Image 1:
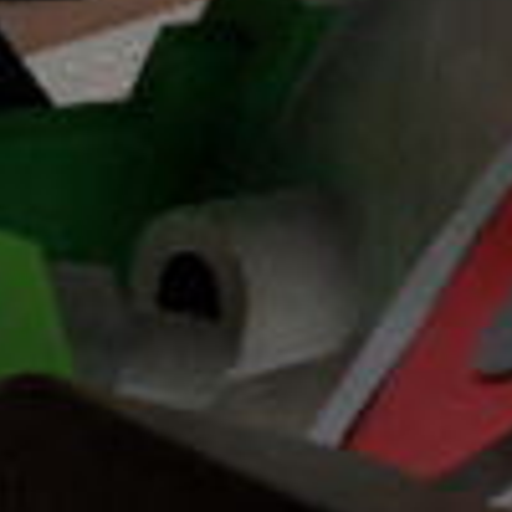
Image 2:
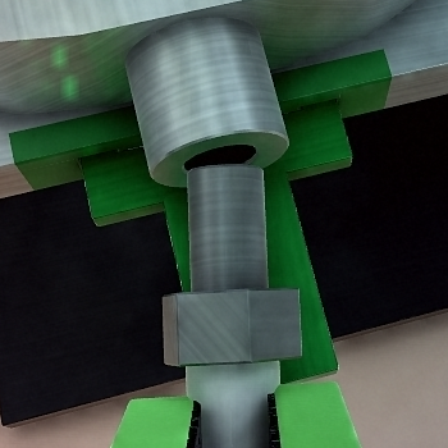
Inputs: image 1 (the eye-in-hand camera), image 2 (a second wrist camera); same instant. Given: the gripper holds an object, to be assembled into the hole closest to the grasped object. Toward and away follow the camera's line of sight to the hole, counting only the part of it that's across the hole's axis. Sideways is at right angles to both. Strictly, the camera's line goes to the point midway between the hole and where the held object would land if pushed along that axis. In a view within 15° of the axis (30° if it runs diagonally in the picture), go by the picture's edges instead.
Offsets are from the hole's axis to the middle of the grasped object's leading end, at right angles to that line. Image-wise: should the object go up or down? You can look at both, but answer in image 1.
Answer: Up
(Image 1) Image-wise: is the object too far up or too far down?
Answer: Too far down
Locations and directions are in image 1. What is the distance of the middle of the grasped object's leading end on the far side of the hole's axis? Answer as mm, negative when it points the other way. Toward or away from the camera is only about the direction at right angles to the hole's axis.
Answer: -5.2
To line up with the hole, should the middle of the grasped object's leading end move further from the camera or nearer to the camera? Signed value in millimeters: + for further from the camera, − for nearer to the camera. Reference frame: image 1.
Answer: 5.2
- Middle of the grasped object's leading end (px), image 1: (199, 363)
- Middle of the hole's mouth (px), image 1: (187, 297)
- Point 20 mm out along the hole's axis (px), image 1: (35, 323)
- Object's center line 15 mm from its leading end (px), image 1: (85, 349)
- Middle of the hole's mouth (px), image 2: (220, 160)
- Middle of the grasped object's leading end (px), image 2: (225, 169)
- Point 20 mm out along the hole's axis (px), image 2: (254, 295)
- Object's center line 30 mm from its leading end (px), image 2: (234, 401)
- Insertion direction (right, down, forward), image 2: [-0.26, -0.93, 0.27]
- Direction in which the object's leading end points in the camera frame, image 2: [-0.05, -0.99, 0.13]
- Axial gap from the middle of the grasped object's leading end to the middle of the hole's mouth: 4.3 mm
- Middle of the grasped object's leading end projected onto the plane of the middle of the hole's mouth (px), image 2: (217, 139)
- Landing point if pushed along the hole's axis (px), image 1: (230, 356)
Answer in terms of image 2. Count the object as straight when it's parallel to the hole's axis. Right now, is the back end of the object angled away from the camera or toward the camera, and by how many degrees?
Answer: Away from the camera, 9 degrees
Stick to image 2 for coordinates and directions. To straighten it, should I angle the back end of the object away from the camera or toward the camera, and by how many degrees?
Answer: Toward the camera, 9 degrees
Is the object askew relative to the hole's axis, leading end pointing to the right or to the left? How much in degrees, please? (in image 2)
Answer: Right, 12 degrees
